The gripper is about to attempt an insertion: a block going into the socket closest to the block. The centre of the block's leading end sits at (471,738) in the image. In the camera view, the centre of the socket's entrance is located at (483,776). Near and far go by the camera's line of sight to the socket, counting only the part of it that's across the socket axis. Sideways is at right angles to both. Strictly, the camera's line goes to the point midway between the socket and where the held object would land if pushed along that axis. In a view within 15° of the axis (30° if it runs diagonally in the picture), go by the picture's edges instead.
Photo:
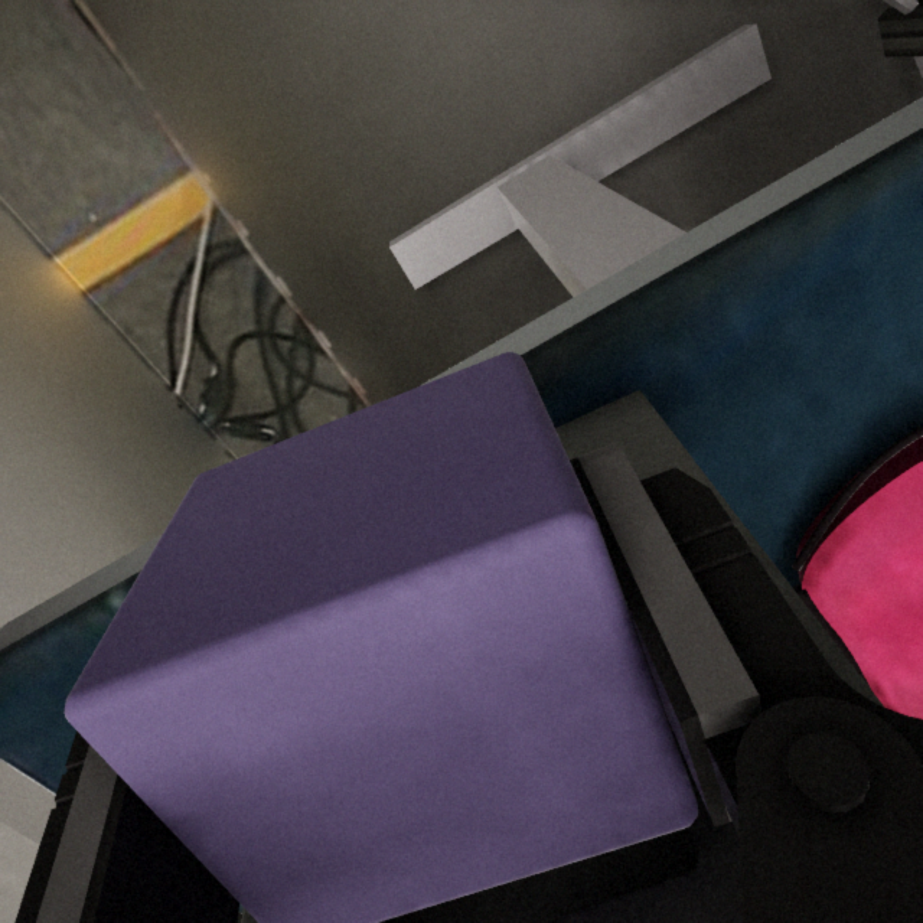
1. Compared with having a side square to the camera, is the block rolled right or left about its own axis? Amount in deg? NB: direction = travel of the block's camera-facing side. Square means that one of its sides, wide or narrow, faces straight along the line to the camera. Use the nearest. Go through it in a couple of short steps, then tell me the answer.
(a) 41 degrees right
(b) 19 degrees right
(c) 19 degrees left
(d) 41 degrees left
Across its leading end, its midline runs from (307,793) to (645,680)
Square to the camera, that would run from (308,843) to (619,643)
So it's rolled about 19° left
=> c
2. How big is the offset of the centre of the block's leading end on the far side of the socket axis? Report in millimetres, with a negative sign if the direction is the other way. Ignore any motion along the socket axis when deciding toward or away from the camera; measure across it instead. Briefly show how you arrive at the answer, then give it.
Leading end at (471,738), socket at (483,776)
Gap along the axis ≈ 16.3 mm
Pushed straight in, it lands at (514,796)
Its miss has a component of 36.5 px to the near side
Scale that way ≈ 5.17 px/mm
Offset = 36.5 / 5.17 = 7.1 mm
=> -7.1
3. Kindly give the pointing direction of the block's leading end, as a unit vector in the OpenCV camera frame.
[0.37, 0.82, 0.44]
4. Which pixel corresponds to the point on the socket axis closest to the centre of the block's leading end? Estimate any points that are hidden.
(439,719)
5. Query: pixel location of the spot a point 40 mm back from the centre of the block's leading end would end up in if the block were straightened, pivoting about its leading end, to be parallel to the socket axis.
(329,548)
